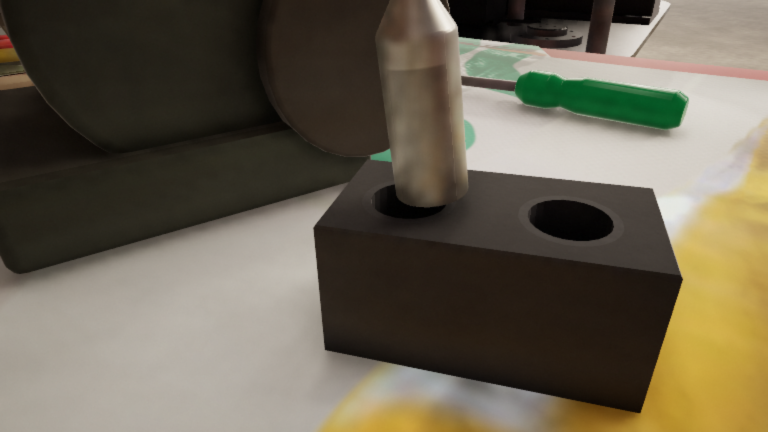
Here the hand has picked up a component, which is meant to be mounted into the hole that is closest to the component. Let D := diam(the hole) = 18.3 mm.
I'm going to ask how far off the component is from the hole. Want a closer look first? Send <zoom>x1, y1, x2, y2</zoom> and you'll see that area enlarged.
<zoom>300, 30, 550, 280</zoom>
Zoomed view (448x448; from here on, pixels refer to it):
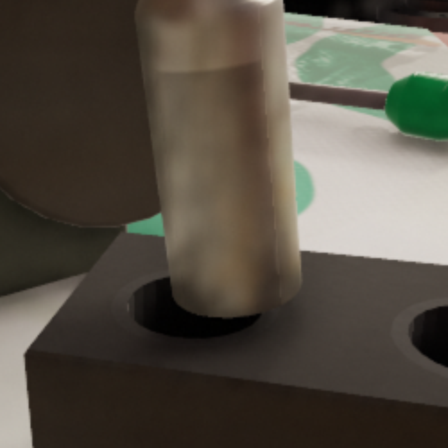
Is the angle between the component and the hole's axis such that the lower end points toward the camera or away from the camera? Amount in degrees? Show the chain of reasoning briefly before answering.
If it were straight, the component would be seen about 63° from end-on
It's seen about 64° from end-on
Its top leans 64 - 63 = 1° away from the camera, so its lower end points toward the camera
So: 1° toward
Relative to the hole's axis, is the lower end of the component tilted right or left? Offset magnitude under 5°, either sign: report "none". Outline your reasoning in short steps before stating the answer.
Lower end at (236, 289)
30 mm back along its center line: (212, 56)
If it were straight, that would be at (244, 55)
The difference has a component of 31.3 px left
At about 8.73 px/mm, that's 31.3 / 8.73 = 3.6 mm
Its top leans asin(3.6 / 30) = 7° that way, so its lower end points right
So: right
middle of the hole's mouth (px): (195, 304)
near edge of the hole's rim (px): (193, 338)
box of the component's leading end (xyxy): [173, 262, 302, 320]
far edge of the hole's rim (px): (197, 274)
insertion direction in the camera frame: [0.02, 0.87, 0.49]
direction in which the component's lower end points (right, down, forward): [0.13, 0.87, 0.47]
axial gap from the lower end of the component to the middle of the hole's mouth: 2.9 mm
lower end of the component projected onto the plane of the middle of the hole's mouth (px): (236, 309)
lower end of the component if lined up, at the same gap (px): (195, 285)
